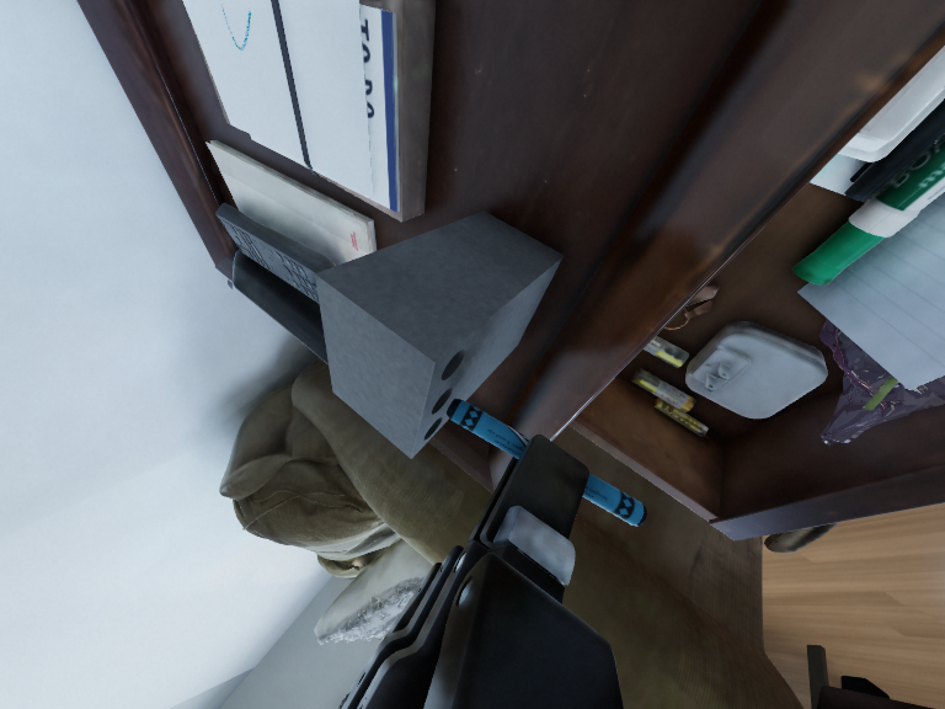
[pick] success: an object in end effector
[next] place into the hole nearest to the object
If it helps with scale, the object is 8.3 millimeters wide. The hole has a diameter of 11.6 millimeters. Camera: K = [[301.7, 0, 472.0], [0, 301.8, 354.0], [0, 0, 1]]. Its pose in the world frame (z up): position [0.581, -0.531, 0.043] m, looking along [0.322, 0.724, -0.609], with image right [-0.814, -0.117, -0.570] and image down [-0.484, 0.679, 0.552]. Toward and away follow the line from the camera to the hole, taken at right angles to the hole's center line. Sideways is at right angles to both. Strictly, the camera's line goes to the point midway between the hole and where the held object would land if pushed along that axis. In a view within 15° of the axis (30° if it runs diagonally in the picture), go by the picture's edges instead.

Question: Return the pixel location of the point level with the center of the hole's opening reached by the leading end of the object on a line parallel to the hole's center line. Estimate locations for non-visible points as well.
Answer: (443, 401)
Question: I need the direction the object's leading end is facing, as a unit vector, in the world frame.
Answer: [0.96, -0.19, 0.19]
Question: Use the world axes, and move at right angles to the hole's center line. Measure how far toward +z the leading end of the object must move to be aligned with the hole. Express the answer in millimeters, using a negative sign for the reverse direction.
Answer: +1.3
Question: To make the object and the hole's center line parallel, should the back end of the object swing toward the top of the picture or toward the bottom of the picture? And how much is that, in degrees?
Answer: Down, 7°
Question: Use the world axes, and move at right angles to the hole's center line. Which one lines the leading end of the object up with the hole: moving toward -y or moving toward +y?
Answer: -y
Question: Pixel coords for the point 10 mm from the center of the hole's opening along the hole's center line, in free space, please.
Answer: (464, 418)
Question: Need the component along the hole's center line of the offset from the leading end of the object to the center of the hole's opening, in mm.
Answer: 2.5 mm
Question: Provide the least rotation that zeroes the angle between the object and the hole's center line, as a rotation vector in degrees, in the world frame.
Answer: [1, 11, 5]
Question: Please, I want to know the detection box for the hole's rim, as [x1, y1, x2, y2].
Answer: [431, 387, 452, 414]
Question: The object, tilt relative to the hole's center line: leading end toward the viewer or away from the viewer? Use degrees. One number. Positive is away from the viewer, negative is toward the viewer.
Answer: -9
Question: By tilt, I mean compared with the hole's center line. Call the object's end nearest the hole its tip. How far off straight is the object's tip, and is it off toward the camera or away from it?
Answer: 9°, toward the camera
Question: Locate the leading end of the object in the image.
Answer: (449, 405)
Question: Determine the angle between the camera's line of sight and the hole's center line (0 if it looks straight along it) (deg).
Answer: 77°
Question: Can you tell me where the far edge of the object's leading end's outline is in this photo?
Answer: (449, 405)
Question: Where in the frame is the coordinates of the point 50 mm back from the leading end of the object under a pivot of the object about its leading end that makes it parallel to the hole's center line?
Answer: (569, 498)
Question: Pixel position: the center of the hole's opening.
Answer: (442, 401)
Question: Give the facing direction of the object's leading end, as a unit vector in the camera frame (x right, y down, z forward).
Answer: [-0.87, -0.49, 0.06]
